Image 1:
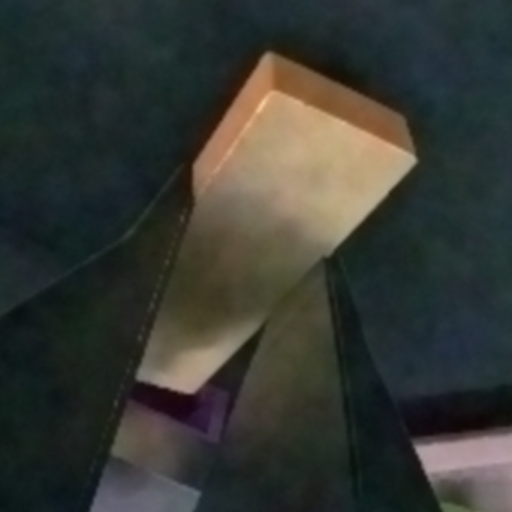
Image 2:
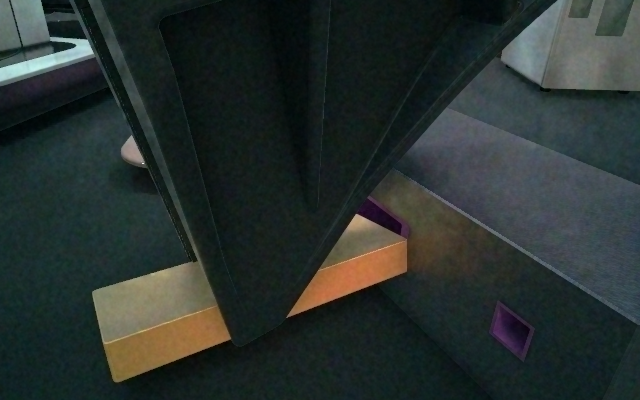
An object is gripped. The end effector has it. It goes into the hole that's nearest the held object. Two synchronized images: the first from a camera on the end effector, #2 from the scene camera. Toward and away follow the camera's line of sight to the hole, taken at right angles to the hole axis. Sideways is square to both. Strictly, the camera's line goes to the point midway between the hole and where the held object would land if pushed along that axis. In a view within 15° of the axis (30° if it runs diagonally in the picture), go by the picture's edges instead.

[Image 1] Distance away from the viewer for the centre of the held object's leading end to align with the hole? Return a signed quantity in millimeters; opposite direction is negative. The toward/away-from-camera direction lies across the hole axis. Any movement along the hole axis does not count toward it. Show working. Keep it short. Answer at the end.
Image 1: leading end at x=141, y=361, hole at x=159, y=388
Image 2: leading end at x=380, y=240, hole at x=372, y=219
Let g be the gap along the axis, d the offset away from image 1's camera, and s the offset to the right in image 1
s ≈ -6.7 mm
In image 1 it looks 1.4 mm out along the axis: 0.59 g + 0.81 d + 0.03 s = 1.4
In image 2 it looks -0.6 mm out along the axis: 0.85 g + 0.45 d + 0.28 s = -0.6
Solving: g = 0.7 mm, d = 1.4 mm
Answer: -1.4

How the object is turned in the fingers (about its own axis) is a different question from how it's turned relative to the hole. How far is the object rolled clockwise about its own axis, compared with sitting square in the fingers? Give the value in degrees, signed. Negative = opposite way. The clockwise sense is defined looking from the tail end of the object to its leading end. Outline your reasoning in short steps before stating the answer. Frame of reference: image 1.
Across its leading end, its midline runs from x=87, y=346 to x=193, y=376
Square in the fingers, that would run from x=90, y=337 to x=191, y=385
So it's rolled about 11° anticlockwise
Answer: -11

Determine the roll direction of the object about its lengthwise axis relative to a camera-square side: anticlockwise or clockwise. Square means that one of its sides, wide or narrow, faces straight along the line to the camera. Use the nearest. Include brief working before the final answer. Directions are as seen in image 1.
Across its leading end, its midline runs from x=87, y=346 to x=193, y=376
Square to the camera, that would run from x=97, y=325 to x=186, y=397
So it's rolled about 28° anticlockwise
Answer: anticlockwise

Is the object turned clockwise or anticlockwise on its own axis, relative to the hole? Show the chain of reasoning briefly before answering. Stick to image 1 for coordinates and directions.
Across its leading end, its midline runs from x=87, y=346 to x=193, y=376
Matched to the hole, that would run from x=89, y=337 to x=192, y=384
So it's rolled about 11° anticlockwise
Answer: anticlockwise

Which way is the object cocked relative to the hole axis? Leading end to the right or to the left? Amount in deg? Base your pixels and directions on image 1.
right, 1°
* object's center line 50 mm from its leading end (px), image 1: x=258, y=214
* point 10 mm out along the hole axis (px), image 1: x=180, y=367
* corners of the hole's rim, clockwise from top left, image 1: x=112, y=342, x=217, y=392, x=207, y=434, x=98, y=384
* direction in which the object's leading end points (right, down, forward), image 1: [-0.36, 0.51, 0.78]
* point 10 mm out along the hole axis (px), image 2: x=343, y=227
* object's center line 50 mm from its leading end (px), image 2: x=214, y=296
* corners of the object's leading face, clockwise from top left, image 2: x=356, y=213, x=408, y=239, x=408, y=271, x=357, y=241
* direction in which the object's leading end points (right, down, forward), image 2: [0.86, -0.23, 0.45]
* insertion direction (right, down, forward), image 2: [0.87, -0.22, 0.44]
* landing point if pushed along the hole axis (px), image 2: x=383, y=239
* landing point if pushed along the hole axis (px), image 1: x=140, y=363

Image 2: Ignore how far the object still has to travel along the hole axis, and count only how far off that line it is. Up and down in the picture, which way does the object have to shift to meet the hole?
Up

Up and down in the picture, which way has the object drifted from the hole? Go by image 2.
Down

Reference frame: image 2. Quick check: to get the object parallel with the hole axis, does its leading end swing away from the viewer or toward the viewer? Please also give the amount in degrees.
toward, 1°

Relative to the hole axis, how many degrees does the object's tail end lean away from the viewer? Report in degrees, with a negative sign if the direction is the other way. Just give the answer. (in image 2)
-1
